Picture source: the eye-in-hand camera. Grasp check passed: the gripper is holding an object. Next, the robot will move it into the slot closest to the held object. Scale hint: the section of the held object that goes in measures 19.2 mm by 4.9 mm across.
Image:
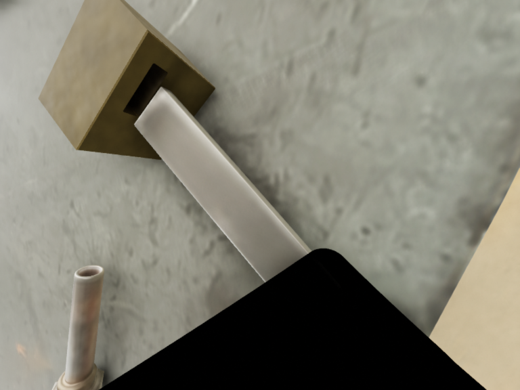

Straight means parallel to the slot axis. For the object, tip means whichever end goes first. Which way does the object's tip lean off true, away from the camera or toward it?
Toward

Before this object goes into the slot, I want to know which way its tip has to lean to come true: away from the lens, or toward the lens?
Away from the lens

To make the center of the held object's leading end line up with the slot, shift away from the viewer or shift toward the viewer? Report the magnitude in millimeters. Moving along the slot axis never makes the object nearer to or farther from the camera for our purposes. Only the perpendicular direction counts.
4.7 mm toward

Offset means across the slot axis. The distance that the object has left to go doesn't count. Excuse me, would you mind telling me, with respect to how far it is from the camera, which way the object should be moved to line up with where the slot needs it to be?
Nearer the camera

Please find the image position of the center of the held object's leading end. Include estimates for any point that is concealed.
(151, 107)

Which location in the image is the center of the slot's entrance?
(145, 92)

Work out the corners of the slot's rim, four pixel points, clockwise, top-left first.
(153, 62), (168, 72), (138, 117), (122, 111)

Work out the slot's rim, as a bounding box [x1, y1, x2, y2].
[122, 62, 168, 117]

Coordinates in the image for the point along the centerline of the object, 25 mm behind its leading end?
(192, 155)

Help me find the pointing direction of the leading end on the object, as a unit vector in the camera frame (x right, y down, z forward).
[-0.66, -0.75, 0.05]

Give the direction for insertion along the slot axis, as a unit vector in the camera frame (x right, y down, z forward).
[-0.66, -0.74, 0.15]

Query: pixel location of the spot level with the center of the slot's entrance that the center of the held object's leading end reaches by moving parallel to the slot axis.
(148, 103)

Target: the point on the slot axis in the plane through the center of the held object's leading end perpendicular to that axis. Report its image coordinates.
(148, 95)

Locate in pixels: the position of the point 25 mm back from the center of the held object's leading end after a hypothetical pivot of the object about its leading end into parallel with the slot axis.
(190, 153)

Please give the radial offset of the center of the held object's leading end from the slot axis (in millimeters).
5.1
